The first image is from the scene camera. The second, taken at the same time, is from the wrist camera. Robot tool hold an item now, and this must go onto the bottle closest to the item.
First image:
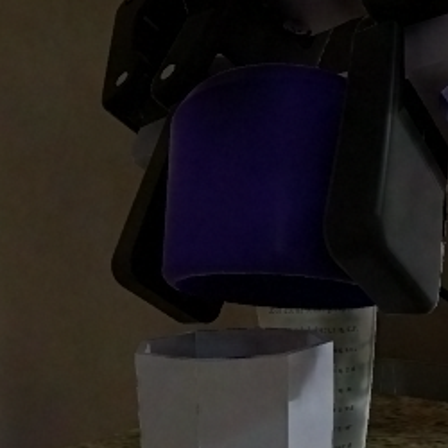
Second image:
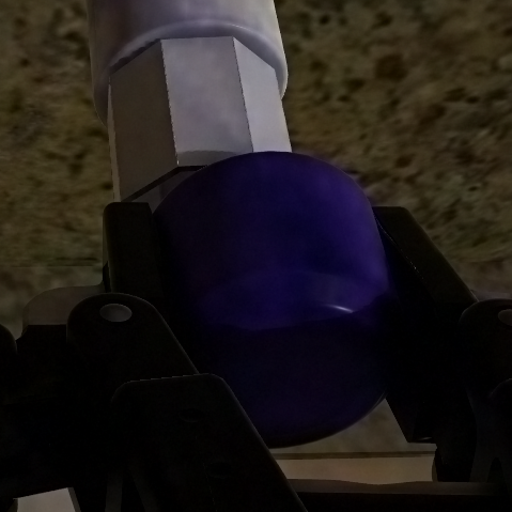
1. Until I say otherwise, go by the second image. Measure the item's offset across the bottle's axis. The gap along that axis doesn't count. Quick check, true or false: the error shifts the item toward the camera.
True

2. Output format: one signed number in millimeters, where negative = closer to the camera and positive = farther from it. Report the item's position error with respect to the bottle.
-2.8

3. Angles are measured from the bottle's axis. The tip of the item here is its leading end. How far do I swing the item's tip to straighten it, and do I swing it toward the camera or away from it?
14.0°, toward the camera

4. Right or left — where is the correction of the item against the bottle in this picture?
Left

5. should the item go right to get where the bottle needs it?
no
